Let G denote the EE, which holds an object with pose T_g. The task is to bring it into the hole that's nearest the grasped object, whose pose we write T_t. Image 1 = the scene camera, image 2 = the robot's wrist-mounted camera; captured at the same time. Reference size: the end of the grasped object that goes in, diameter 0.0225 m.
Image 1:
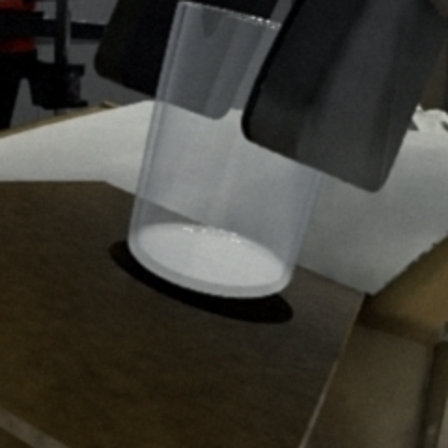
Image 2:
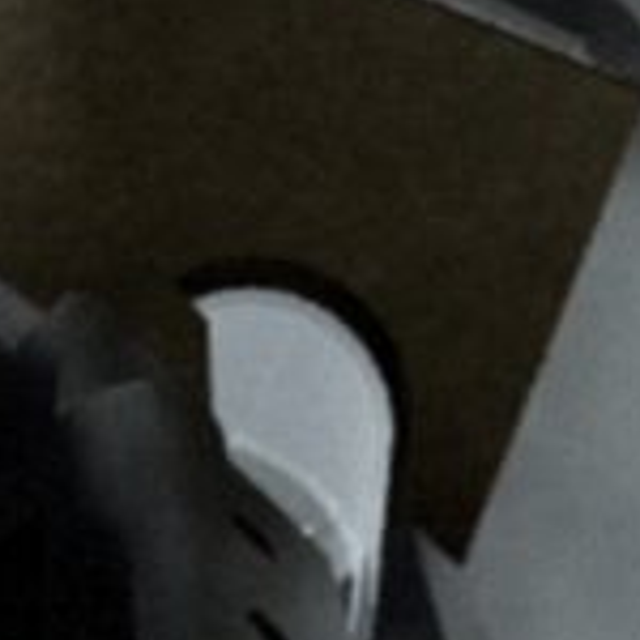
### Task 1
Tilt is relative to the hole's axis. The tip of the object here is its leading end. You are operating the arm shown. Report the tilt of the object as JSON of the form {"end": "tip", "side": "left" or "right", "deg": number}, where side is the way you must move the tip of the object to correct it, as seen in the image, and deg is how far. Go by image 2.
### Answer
{"end": "tip", "side": "left", "deg": 7}
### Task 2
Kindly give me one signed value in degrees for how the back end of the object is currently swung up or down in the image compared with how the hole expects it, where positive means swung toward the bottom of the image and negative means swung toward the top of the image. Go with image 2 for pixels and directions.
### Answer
+7°
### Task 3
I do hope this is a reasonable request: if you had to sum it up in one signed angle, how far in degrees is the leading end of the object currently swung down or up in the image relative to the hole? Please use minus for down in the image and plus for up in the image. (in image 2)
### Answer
+7°
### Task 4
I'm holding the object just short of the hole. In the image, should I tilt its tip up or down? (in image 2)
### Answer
Down
